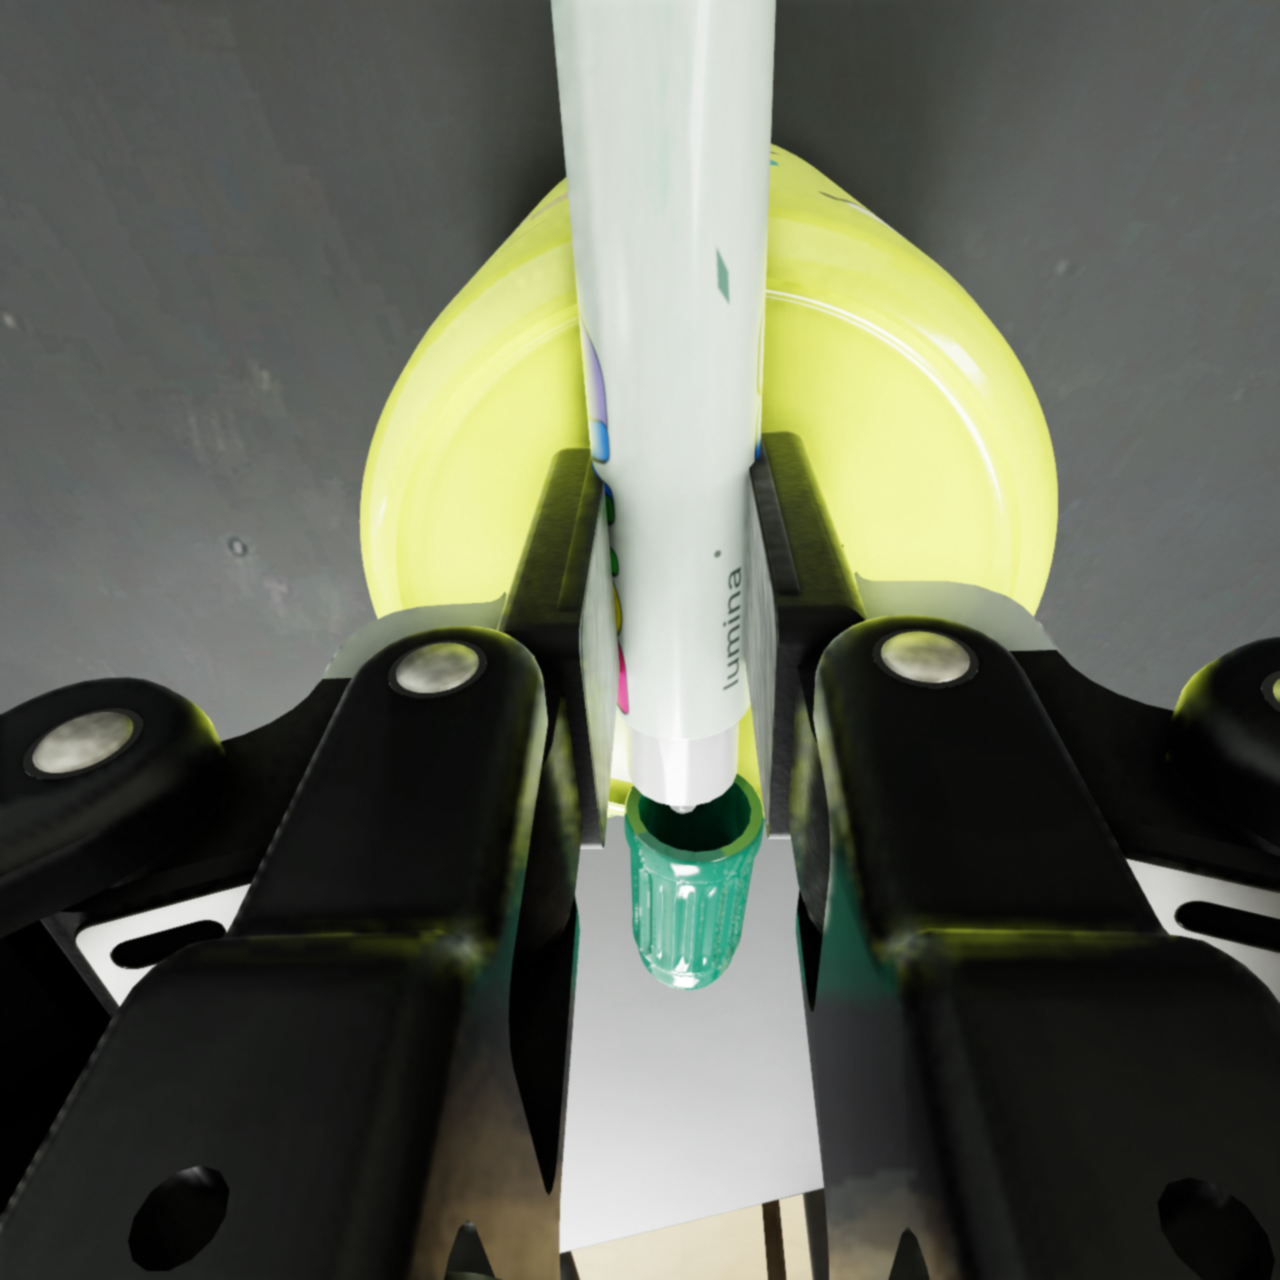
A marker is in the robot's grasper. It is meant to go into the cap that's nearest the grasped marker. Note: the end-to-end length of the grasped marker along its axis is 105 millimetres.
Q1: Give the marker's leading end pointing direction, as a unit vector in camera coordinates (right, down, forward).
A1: [0.05, 0.82, 0.57]

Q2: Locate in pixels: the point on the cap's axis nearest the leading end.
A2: [695, 799]

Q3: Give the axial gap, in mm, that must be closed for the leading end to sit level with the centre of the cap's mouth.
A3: 1.5 mm

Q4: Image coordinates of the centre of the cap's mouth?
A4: [694, 807]

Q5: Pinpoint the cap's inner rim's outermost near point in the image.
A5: [692, 851]

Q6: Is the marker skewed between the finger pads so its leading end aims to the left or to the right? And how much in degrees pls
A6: 0 degrees

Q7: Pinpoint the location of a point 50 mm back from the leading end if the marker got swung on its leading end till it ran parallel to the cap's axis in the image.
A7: [703, 441]

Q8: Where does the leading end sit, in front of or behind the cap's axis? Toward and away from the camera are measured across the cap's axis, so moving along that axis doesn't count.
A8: in front

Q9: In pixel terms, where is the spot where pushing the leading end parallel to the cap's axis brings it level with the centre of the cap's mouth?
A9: [683, 816]

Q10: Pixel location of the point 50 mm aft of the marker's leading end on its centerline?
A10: [672, 441]

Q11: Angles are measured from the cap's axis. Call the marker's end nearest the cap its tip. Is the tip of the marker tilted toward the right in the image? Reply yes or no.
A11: yes

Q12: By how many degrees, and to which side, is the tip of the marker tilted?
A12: 3° to the right

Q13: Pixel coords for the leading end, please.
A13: [683, 808]

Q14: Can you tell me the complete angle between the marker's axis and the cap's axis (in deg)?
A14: 3 degrees
